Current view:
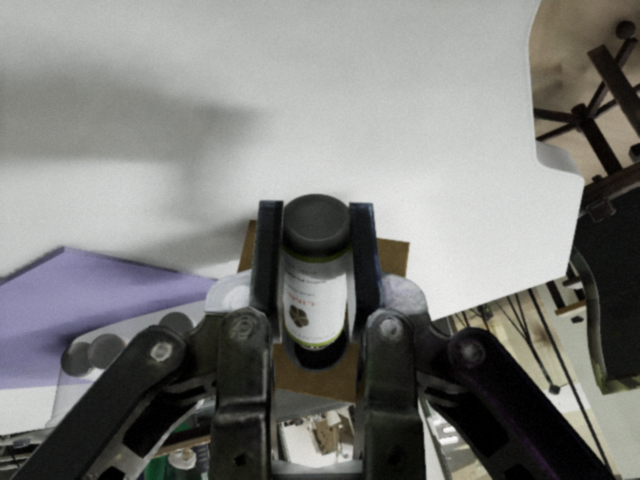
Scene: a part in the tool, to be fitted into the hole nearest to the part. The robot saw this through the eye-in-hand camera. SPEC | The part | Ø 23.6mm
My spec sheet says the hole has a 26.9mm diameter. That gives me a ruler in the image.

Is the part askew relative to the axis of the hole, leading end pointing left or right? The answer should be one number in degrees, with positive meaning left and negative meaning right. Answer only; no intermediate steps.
5
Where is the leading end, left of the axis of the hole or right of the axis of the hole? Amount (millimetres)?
0.0 mm
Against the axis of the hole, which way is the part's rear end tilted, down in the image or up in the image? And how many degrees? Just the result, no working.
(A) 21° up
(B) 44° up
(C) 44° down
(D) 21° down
A
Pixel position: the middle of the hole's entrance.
[316, 337]
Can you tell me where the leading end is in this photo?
[314, 333]
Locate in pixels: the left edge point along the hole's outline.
[285, 337]
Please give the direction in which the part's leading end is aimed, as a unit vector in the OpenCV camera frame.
[-0.02, 0.65, 0.76]
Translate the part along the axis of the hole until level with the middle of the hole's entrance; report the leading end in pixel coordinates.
[316, 336]
